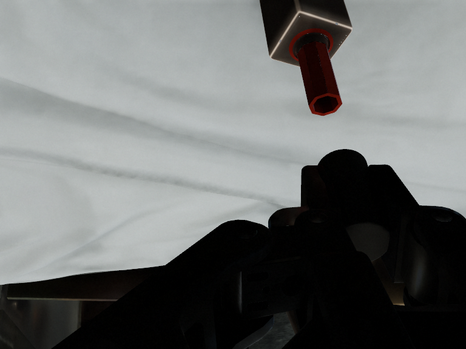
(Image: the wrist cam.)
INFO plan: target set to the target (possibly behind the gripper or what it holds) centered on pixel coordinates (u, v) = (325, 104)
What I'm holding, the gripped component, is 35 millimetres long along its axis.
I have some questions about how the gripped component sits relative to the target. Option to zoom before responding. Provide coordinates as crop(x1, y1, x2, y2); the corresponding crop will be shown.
crop(170, 30, 450, 310)
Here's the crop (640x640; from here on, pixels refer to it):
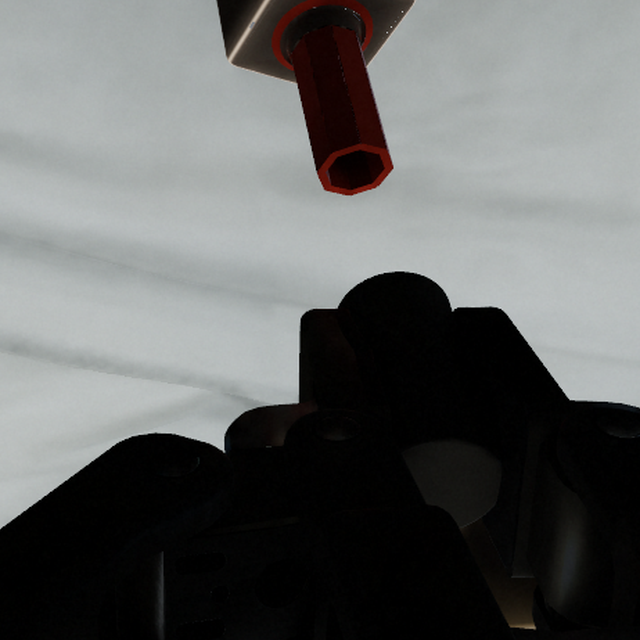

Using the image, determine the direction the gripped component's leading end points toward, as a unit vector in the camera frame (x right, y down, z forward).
[0.01, -0.62, 0.79]

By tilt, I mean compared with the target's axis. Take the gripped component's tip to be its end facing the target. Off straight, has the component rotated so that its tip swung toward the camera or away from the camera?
Away from the camera

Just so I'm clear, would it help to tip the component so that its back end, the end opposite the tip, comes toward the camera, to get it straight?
No

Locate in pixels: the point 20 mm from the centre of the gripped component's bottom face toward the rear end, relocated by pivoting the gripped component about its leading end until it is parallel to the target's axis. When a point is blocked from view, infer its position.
[421, 436]

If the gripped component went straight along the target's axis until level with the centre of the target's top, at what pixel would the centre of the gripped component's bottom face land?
[351, 153]

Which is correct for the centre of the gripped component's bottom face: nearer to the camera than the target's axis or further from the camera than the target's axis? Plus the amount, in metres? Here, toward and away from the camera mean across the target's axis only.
Nearer, 0.0042 m

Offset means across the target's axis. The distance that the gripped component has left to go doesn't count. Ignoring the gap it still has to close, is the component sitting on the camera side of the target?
Yes

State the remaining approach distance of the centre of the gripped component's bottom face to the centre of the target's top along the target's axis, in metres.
0.0325 m

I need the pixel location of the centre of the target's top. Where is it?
[355, 170]

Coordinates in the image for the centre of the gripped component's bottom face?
[392, 317]

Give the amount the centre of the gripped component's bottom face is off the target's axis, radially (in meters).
0.0042 m
